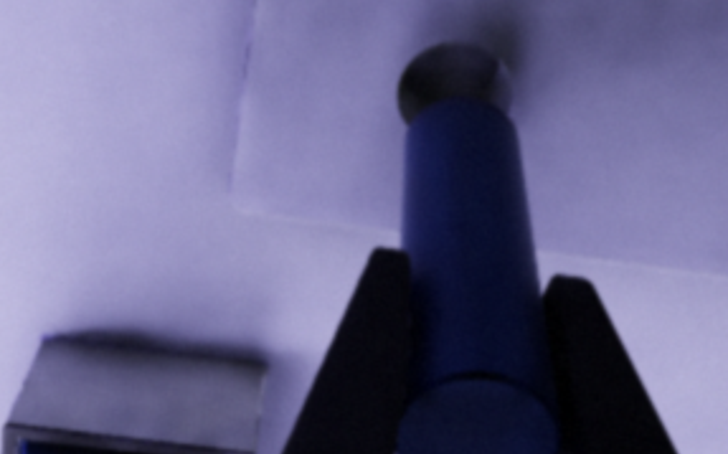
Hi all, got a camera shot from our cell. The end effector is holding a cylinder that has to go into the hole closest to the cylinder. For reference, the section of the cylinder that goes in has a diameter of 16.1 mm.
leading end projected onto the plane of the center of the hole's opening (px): (456, 117)
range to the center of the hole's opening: 15.1 cm
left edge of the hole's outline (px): (398, 106)
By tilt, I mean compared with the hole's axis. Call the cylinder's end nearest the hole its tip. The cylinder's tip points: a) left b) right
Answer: b
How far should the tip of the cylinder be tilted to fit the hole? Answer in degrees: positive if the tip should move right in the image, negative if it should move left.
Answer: -4°
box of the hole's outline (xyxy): [397, 43, 512, 146]
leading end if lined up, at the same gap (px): (460, 121)
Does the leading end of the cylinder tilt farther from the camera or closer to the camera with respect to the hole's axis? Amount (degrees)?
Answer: 4 degrees closer
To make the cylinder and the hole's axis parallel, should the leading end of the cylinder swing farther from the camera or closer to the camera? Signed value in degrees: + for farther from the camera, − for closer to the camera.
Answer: 4
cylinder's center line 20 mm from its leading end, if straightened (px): (477, 225)
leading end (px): (461, 144)
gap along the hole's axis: 8.1 mm
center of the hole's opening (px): (455, 95)
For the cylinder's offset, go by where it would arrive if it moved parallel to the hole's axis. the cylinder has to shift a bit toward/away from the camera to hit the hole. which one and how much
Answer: toward, 3.6 mm
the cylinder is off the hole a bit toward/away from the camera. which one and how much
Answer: away, 3.6 mm
